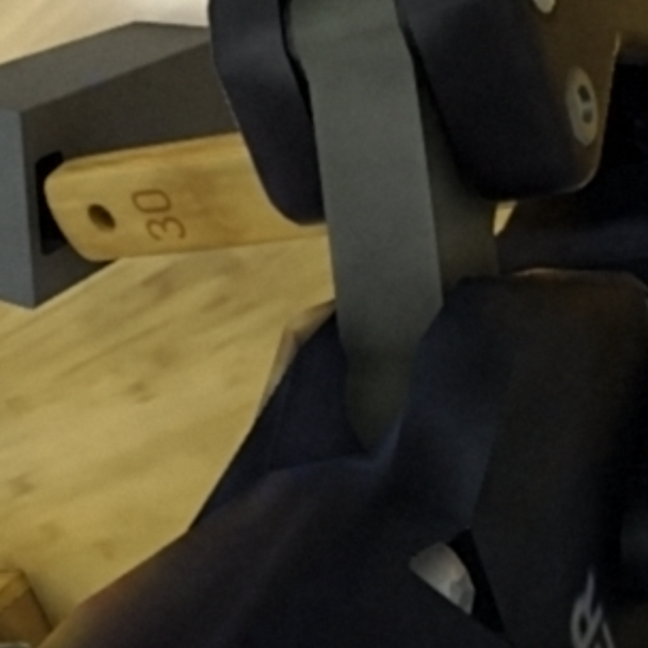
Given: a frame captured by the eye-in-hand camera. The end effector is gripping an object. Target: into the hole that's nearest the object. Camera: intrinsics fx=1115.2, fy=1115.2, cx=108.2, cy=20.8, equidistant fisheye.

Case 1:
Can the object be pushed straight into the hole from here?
Not yet. Swing the object's tail end 13° down in the image and 14° farther from the camera, pivoting on its leading end. Roll it 15° clockwise, as seen from its tail end. Shift the object 1.6 mm up in the image and 0.9 mm closer to the camera. Then guide it straight in.
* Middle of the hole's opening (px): [51, 203]
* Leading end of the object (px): [65, 213]
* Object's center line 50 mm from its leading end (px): [222, 191]
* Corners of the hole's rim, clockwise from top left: [34, 160], [62, 148], [68, 244], [41, 258]
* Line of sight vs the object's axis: 42°
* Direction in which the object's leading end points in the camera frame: [-0.69, 0.21, 0.69]
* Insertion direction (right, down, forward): [-0.81, -0.07, 0.58]
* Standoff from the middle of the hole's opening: 3.8 mm
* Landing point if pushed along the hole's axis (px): [52, 210]
